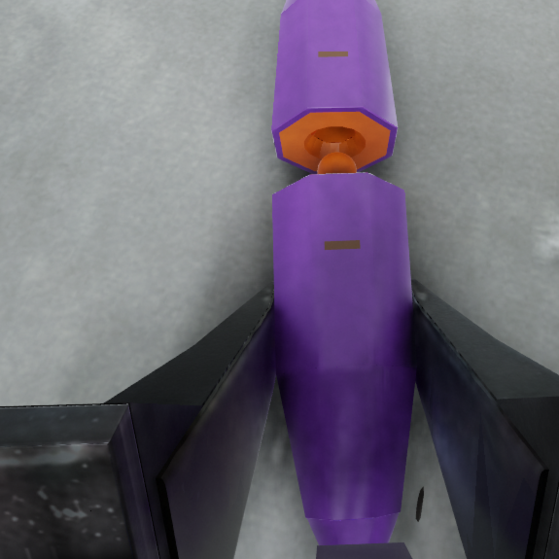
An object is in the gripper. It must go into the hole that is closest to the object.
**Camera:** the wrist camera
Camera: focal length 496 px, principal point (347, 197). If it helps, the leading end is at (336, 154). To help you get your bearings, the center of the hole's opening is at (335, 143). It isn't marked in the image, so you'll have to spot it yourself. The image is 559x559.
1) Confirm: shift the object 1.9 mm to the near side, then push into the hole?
Yes. It's already straight, so go ahead.
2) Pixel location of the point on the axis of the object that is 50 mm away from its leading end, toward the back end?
(344, 336)
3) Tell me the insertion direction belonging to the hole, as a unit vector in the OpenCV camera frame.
[-0.04, -0.90, 0.44]
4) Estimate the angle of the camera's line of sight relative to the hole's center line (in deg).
58°
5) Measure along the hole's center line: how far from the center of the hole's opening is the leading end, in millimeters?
2.5 mm
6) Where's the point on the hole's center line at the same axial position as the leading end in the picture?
(335, 151)
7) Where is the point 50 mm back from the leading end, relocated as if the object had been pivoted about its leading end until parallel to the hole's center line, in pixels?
(342, 335)
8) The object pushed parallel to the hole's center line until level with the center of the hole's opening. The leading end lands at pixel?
(336, 147)
